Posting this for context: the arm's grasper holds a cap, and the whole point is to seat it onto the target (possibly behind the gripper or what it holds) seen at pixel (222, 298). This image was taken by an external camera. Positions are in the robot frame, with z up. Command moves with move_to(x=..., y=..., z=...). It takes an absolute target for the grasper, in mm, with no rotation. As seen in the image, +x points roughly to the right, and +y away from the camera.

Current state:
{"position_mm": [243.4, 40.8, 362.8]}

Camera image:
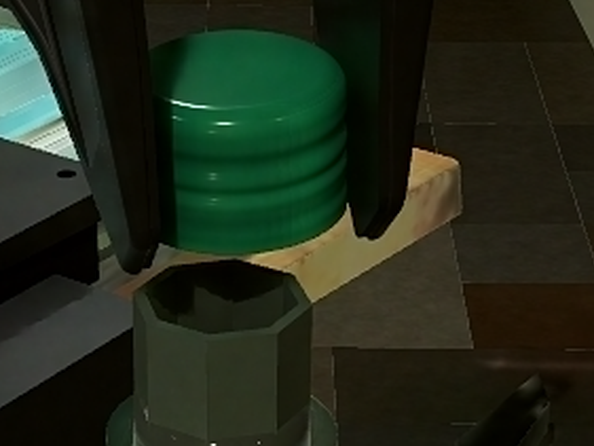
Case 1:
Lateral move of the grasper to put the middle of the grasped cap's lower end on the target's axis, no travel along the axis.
move_to(x=243.2, y=29.8, z=362.8)
